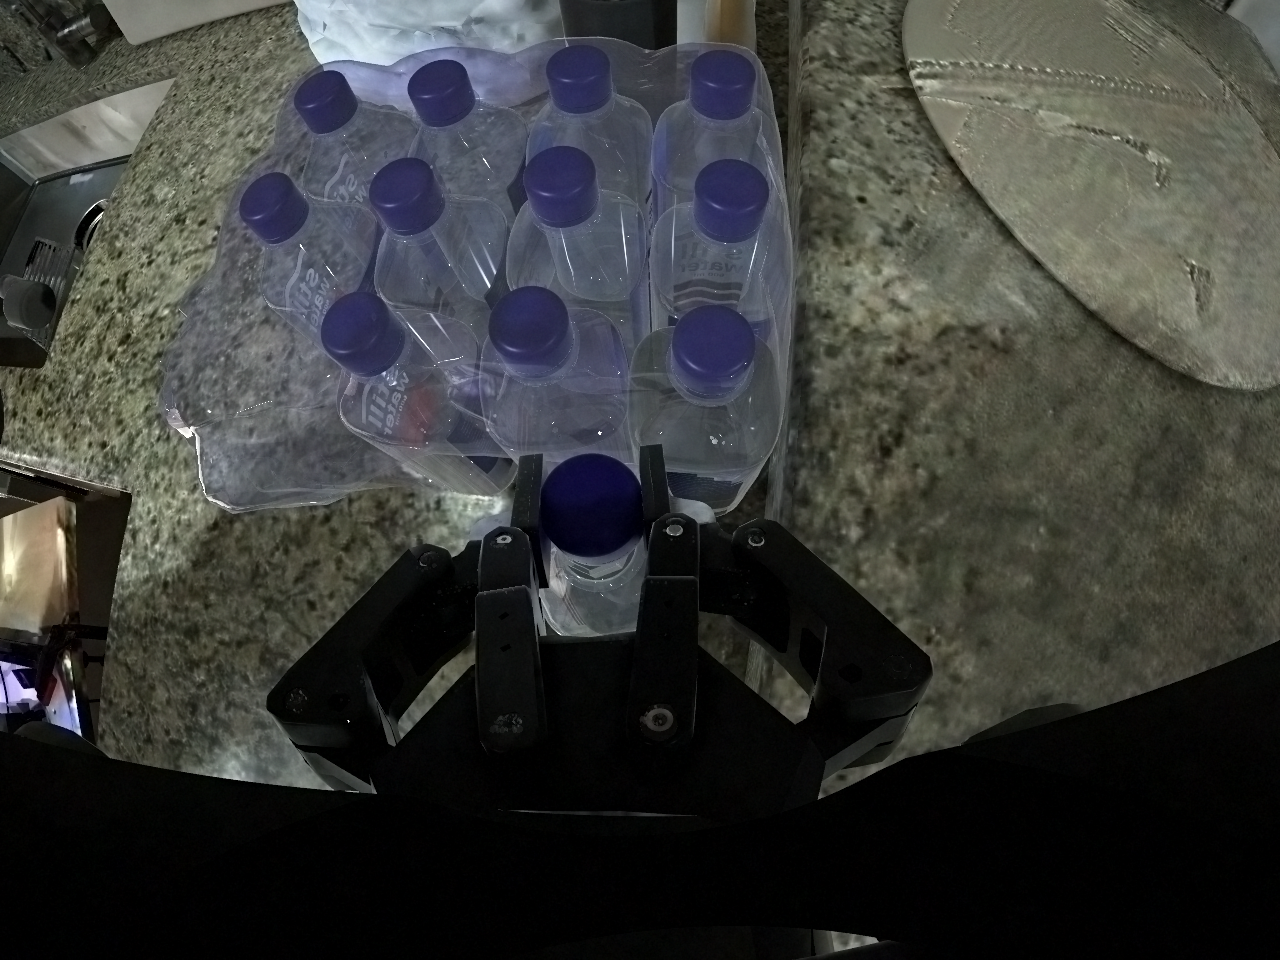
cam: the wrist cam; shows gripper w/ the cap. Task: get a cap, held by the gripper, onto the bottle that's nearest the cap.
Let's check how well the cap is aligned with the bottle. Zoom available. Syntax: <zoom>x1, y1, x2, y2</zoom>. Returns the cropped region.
<zoom>490, 430, 660, 600</zoom>
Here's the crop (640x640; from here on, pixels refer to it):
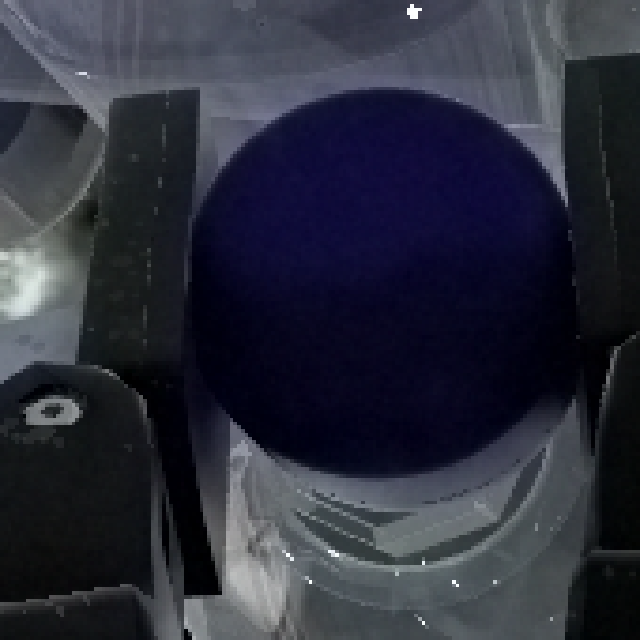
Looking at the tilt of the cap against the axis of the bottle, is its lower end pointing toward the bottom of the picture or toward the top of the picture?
down
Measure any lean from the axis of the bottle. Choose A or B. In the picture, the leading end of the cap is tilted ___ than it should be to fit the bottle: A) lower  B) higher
A
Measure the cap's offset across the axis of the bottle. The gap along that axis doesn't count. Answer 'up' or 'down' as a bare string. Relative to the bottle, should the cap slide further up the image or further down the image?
down
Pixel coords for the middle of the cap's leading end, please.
(404, 329)
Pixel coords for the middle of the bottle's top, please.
(383, 397)
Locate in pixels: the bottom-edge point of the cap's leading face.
(401, 513)
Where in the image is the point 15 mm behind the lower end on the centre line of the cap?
(382, 286)
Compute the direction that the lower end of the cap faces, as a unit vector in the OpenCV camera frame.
[0.04, 0.27, 0.96]
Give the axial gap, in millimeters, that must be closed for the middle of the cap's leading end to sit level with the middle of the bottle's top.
Hard to tell from nearly end-on: probably 0 to 20 mm. A look from the side would settle it.
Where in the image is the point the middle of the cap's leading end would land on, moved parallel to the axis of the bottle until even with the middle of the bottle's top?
(408, 336)
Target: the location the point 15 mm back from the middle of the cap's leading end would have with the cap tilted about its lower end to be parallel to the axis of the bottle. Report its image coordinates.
(384, 299)
